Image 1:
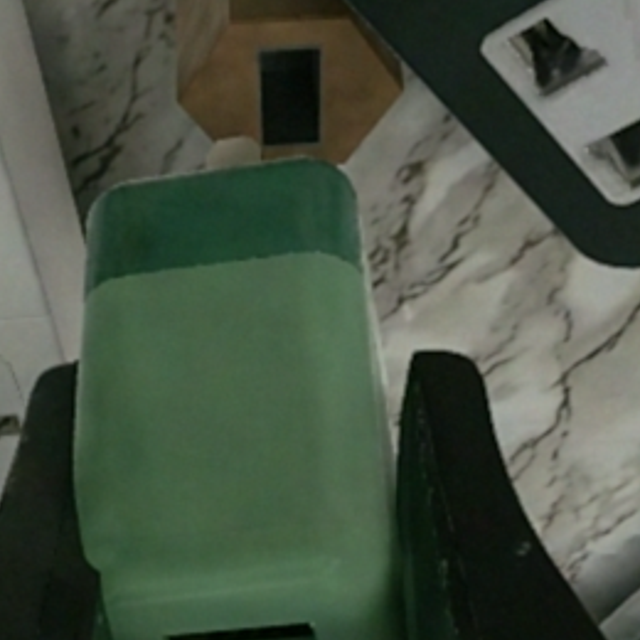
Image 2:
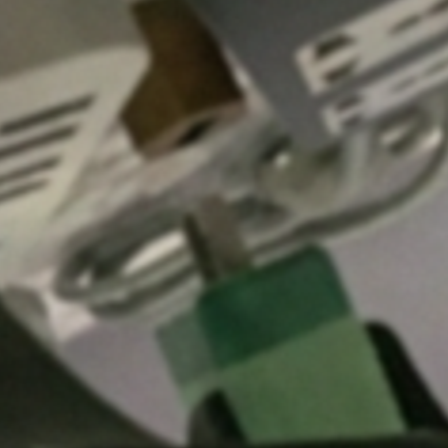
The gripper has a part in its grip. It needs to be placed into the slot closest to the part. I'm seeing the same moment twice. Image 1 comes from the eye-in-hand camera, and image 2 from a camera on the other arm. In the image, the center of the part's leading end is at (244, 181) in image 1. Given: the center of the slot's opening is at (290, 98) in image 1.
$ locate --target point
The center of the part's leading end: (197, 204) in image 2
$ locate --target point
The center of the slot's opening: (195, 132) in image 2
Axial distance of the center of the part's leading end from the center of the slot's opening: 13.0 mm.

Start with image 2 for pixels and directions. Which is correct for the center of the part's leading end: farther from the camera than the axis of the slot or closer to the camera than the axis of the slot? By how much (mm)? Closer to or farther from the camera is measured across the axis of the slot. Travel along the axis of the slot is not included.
3 mm closer

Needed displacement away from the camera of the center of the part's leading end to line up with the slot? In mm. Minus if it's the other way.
+3

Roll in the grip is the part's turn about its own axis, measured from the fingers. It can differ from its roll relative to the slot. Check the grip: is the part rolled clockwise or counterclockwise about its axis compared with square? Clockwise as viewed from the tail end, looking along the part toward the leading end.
counterclockwise

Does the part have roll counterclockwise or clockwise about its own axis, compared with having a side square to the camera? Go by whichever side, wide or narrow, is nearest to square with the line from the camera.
clockwise

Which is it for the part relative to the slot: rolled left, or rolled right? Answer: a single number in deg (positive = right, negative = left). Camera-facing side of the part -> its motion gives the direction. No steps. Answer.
-8

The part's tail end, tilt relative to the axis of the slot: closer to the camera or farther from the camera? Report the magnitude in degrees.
0 degrees
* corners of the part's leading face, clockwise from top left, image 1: (209, 140), (256, 133), (277, 220), (232, 226)
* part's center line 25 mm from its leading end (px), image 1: (249, 357)
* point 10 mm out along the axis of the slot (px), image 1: (294, 158)
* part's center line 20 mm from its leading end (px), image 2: (239, 303)
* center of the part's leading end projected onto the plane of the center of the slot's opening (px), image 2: (169, 141)
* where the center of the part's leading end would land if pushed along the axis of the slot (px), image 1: (241, 102)

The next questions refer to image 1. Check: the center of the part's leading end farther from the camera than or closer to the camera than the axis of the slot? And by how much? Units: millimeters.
0 mm
